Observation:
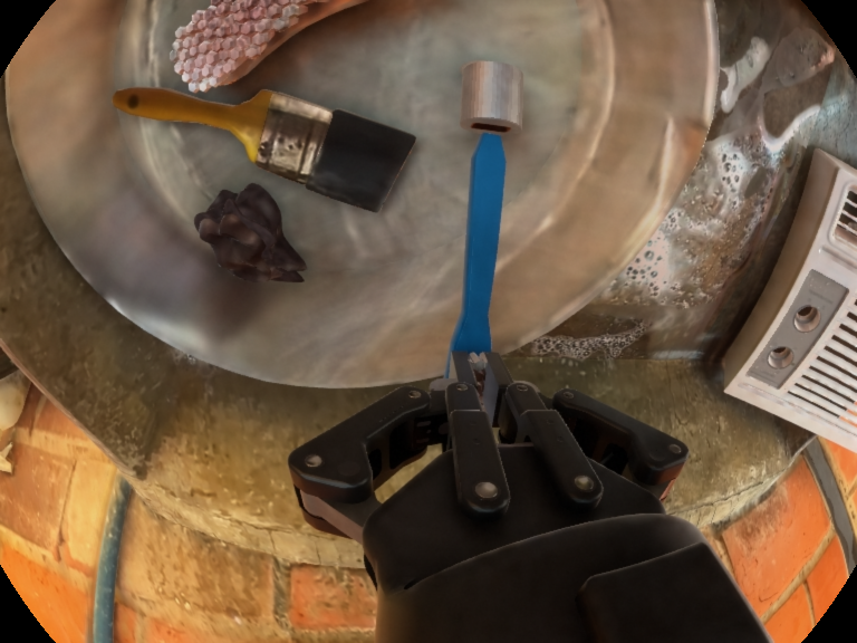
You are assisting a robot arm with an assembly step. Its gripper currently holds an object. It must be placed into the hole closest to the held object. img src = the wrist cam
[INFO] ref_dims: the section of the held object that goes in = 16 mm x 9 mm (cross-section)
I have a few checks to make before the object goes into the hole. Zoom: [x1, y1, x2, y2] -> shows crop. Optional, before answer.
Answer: [400, 100, 560, 260]
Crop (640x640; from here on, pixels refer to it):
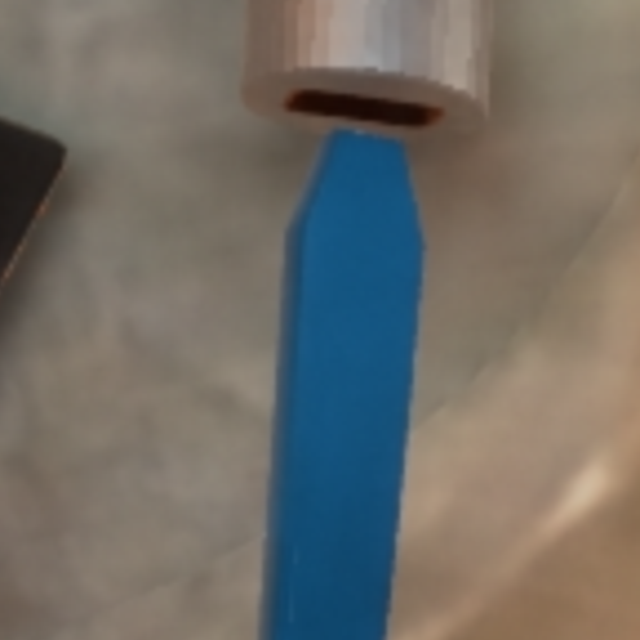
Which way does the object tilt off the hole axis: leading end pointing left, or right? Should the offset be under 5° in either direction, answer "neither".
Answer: neither
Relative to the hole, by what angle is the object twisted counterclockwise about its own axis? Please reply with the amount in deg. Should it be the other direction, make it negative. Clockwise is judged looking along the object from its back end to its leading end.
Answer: -8
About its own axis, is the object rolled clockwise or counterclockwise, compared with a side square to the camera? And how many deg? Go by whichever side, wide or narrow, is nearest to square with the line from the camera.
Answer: 19° clockwise
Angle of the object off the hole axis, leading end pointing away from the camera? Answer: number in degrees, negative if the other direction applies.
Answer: -1
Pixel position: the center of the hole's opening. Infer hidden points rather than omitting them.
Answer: [363, 109]
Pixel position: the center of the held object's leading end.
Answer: [361, 137]
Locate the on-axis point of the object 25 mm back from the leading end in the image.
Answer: [348, 338]
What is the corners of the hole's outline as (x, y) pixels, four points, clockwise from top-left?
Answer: [297, 88], [444, 108], [423, 129], [285, 111]
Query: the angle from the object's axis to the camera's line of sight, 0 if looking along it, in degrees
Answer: 76
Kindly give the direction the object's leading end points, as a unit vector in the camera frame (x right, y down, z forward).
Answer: [0.06, -0.95, -0.32]
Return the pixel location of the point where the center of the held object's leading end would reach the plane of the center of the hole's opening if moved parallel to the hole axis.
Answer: [363, 101]
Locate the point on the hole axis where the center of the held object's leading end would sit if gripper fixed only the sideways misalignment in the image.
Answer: [361, 144]
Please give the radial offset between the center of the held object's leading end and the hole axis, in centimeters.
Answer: 0.34
